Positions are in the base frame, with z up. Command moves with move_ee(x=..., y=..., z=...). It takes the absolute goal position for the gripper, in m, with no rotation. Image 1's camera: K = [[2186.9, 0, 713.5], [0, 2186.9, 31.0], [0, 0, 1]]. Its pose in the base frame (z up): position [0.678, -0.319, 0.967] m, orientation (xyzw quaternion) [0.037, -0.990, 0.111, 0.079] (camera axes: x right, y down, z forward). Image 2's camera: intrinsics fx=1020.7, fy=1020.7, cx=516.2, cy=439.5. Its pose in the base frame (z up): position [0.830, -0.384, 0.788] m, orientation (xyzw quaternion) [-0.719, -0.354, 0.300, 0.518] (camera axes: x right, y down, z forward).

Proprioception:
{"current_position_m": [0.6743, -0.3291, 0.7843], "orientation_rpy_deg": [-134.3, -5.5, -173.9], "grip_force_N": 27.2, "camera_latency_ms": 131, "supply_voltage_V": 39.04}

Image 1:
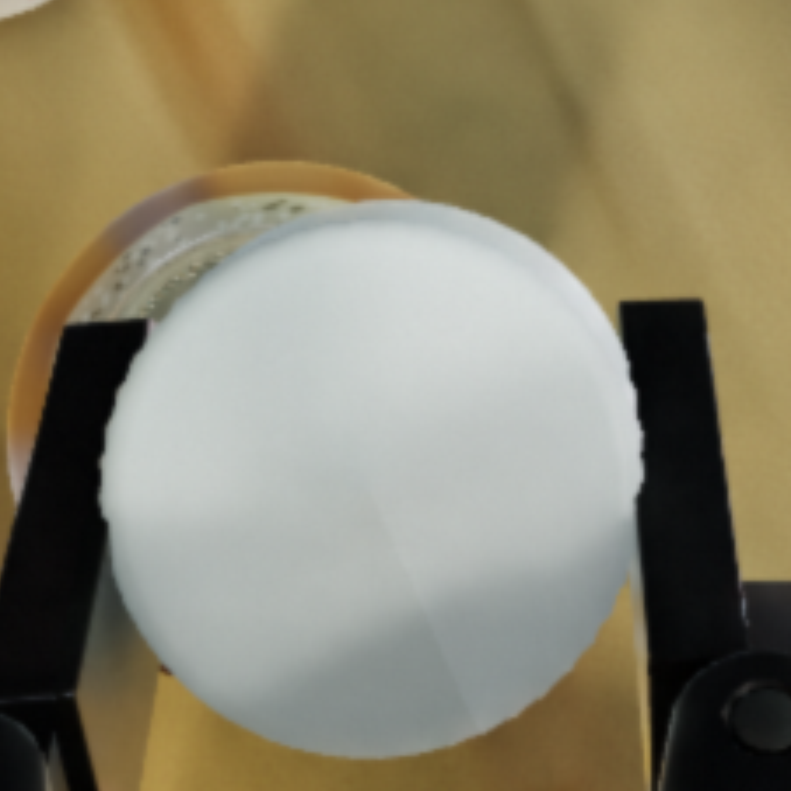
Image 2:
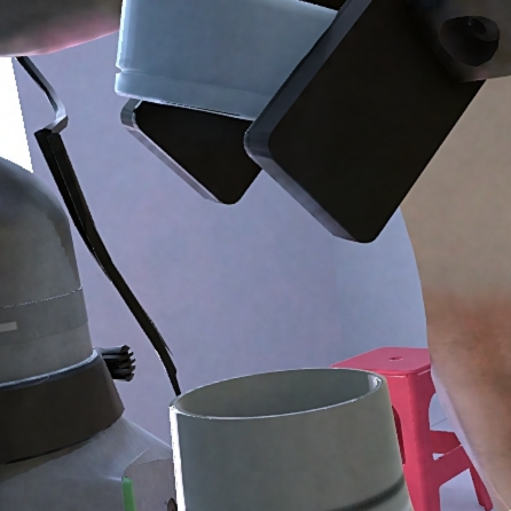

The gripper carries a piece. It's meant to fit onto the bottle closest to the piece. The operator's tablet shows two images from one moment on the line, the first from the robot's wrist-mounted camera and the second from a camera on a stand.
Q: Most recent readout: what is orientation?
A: [-134.3, -5.5, -173.9]
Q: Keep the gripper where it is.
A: move_ee(x=0.6743, y=-0.3291, z=0.7843)
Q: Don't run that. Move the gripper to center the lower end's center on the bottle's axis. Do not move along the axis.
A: move_ee(x=0.6862, y=-0.3349, z=0.7843)
